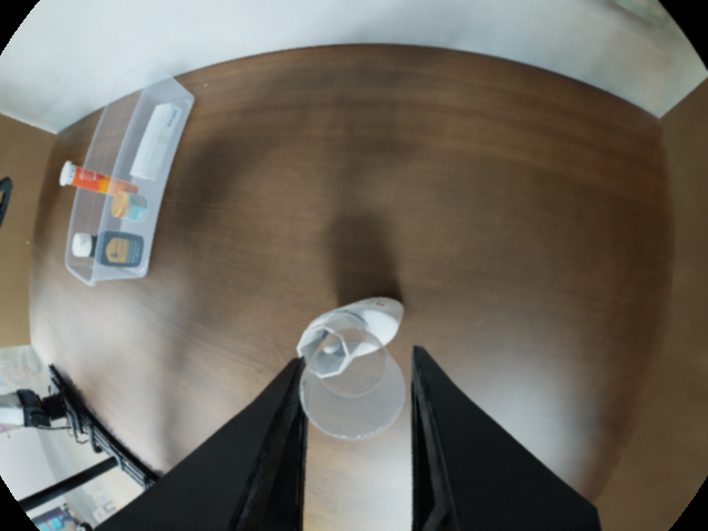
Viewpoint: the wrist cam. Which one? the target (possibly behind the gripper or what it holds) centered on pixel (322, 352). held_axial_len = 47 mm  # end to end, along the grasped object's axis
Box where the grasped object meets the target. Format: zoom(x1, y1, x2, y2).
zoom(230, 300, 460, 530)
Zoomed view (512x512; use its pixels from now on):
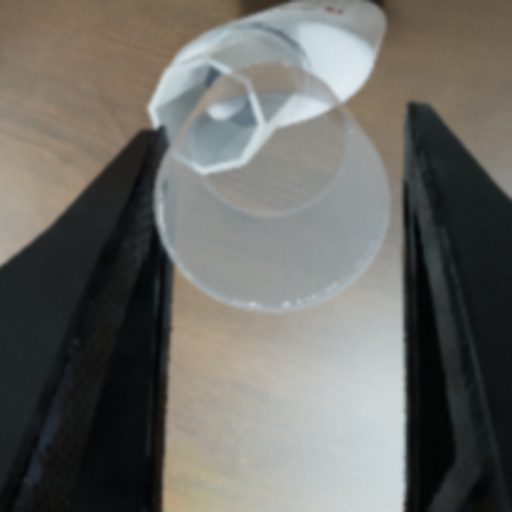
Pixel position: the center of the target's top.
(205, 117)
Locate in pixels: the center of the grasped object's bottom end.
(270, 141)
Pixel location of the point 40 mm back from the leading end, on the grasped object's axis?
(271, 196)
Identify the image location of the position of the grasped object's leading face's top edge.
(269, 61)
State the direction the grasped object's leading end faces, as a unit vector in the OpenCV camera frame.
[-0.01, 0.15, 0.99]
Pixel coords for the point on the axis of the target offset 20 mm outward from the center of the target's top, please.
(168, 143)
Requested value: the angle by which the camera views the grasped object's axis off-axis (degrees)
11°
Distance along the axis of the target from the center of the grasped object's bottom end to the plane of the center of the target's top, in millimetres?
6.1 mm
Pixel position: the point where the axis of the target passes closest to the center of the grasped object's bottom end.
(195, 124)
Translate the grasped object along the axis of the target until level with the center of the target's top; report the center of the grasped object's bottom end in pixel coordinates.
(276, 132)
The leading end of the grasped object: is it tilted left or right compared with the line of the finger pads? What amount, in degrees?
0°
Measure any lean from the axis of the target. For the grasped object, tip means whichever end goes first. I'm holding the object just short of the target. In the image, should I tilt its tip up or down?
Up
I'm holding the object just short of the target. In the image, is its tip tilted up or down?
Down
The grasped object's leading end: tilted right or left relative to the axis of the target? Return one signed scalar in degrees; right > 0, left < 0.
-14
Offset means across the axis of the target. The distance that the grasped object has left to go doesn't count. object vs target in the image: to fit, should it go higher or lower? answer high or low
high
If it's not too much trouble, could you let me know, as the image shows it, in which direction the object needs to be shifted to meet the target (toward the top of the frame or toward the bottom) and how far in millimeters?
Toward the top of the frame, 2.3 mm
